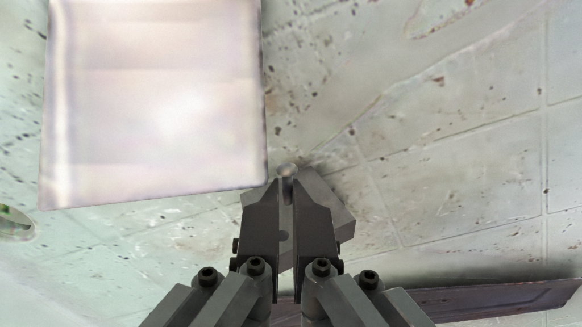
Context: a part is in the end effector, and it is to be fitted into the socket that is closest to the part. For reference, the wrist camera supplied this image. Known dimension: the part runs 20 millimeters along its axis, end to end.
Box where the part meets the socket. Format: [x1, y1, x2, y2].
[200, 140, 330, 270]
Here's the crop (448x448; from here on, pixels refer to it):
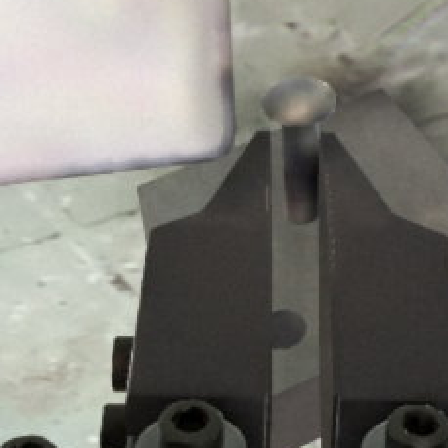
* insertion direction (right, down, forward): [0.02, 0.71, 0.70]
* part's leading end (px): x=302, y=213
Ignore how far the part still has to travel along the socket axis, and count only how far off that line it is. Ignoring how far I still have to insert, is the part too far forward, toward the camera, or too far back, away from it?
It's too far forward.
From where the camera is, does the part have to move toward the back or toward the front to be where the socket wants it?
back
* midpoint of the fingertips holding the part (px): x=294, y=140
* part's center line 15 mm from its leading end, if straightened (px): x=299, y=134
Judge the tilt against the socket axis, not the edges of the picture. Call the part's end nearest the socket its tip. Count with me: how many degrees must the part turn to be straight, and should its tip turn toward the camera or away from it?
9 degrees, away from the camera.
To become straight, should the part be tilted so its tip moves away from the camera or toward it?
It should be tilted so its tip moves away from the camera.
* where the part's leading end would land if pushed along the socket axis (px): x=307, y=337
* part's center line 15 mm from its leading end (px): x=299, y=121
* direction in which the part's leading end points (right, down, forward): [0.02, 0.81, 0.58]
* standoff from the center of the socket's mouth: 27.4 mm
